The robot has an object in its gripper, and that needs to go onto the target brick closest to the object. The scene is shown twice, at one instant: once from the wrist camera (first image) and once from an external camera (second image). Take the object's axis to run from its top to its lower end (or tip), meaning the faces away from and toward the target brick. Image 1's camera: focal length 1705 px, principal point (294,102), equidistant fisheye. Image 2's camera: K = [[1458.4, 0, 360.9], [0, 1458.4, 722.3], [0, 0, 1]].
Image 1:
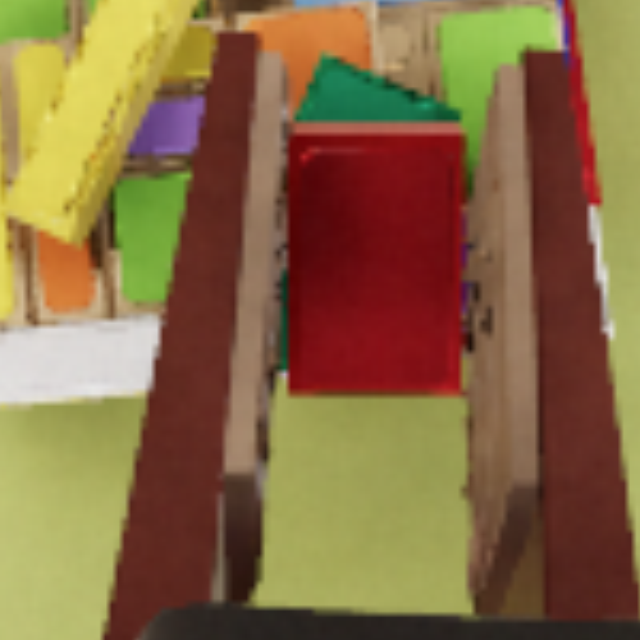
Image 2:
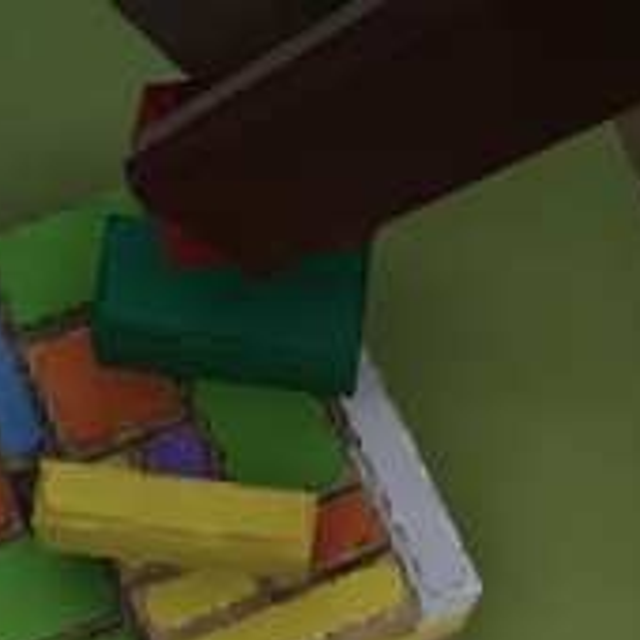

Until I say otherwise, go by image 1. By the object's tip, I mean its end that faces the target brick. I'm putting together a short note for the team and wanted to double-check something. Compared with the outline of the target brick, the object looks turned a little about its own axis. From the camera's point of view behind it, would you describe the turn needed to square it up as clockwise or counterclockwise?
Clockwise
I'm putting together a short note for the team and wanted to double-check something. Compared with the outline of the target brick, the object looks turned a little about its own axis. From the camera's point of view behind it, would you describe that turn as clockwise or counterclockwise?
Counterclockwise
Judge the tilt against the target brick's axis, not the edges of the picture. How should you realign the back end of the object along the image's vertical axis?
Tilt it up
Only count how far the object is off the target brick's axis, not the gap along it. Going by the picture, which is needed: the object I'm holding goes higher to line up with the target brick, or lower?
higher
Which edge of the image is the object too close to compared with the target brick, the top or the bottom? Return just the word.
bottom
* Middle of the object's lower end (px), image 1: (374,248)
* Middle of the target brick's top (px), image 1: (330,219)
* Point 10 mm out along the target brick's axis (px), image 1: (328,208)
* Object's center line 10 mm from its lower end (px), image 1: (375,268)
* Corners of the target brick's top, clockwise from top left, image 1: (327,60), (451,113), (333,382), (207,326)
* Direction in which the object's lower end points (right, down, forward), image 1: [0.03, -0.09, 1.00]
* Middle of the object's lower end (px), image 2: (251,195)
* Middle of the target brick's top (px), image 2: (232,282)
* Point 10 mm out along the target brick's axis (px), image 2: (230,237)
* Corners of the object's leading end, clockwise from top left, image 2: (129,142), (326,127), (369,247), (170,269)
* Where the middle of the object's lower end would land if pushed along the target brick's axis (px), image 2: (252,241)
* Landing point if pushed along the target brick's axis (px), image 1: (373,257)
